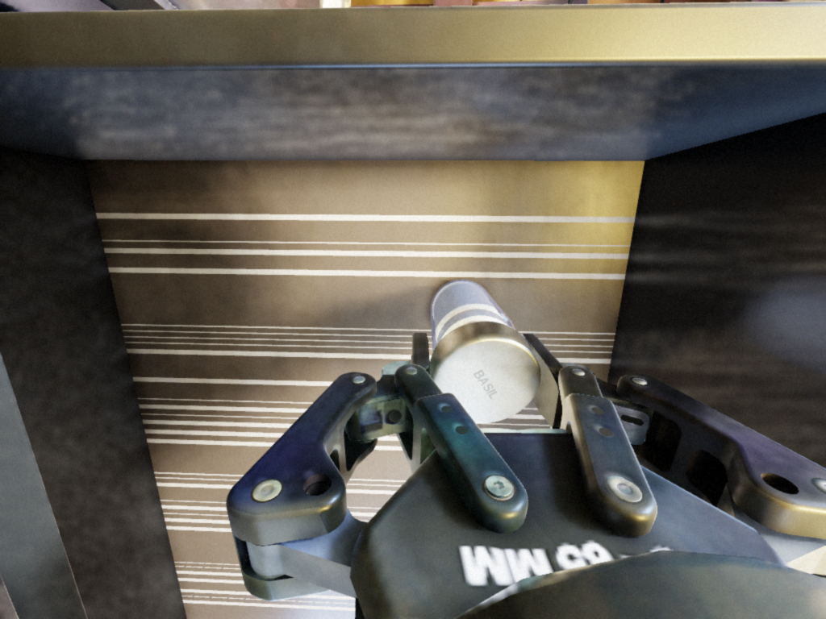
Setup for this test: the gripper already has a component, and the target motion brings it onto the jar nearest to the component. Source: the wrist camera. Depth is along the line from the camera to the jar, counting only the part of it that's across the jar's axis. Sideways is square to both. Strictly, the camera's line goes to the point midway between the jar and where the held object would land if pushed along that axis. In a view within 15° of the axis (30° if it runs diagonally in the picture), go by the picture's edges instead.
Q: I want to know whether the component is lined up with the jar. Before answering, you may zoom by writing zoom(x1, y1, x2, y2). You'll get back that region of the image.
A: zoom(380, 270, 580, 470)
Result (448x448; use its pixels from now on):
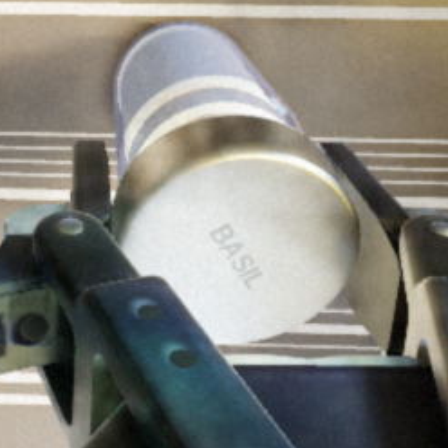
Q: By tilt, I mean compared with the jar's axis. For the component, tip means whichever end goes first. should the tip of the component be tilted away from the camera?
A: yes
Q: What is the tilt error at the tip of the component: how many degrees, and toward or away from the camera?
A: 13° toward the camera
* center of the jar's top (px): (213, 170)
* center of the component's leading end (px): (224, 211)
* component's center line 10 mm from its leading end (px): (234, 243)
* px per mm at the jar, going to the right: 4.4
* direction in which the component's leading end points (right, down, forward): [-0.02, -0.46, 0.89]
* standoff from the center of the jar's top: 24.2 mm
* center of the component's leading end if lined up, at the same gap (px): (230, 214)
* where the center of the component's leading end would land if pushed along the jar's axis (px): (208, 167)
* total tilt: 13°
